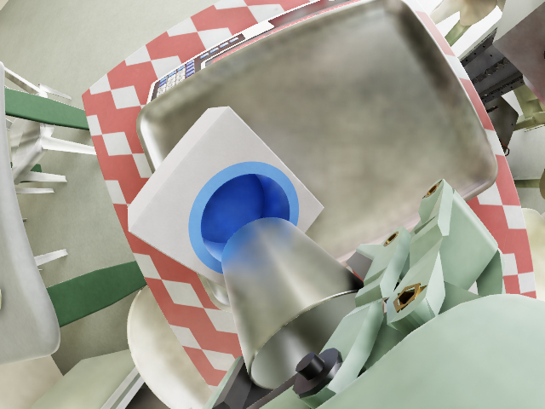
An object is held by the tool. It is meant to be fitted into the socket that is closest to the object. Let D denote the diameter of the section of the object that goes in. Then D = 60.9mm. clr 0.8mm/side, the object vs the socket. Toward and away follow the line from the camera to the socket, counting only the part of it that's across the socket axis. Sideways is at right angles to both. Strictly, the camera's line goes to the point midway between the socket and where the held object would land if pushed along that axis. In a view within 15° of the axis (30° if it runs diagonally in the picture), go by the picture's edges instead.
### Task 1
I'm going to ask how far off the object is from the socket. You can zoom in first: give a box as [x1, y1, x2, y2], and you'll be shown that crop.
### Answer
[160, 120, 420, 380]
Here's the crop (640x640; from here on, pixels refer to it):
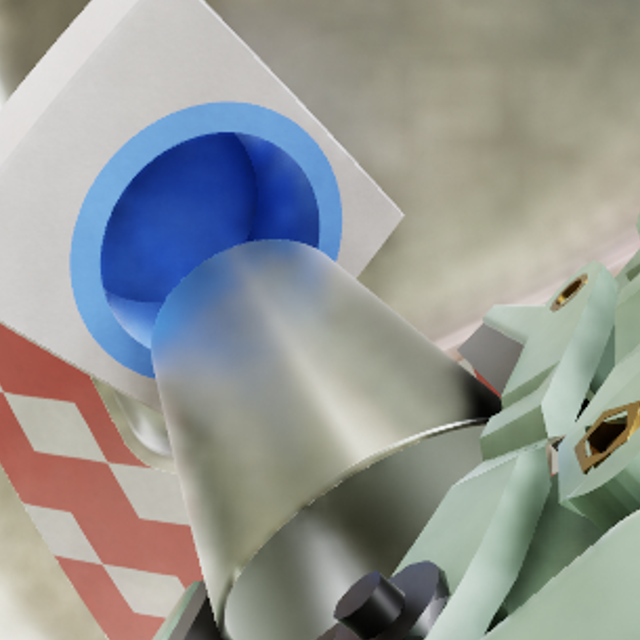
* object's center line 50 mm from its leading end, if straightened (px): [371, 440]
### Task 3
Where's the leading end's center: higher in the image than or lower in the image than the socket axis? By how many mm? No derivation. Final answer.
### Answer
lower, 9.3 mm
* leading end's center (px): [254, 332]
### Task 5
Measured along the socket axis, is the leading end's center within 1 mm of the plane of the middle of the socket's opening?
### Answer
no
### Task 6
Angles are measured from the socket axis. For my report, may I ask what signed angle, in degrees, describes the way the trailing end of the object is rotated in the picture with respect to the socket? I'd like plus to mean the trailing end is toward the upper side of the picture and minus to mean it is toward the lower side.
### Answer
-10°
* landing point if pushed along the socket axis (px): [230, 310]
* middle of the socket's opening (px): [217, 251]
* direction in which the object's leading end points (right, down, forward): [-0.37, -0.41, 0.83]
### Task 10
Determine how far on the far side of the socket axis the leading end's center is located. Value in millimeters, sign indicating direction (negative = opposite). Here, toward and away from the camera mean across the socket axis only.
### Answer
15.8
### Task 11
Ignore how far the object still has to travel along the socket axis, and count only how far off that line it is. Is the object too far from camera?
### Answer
Yes
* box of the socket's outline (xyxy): [100, 132, 319, 358]
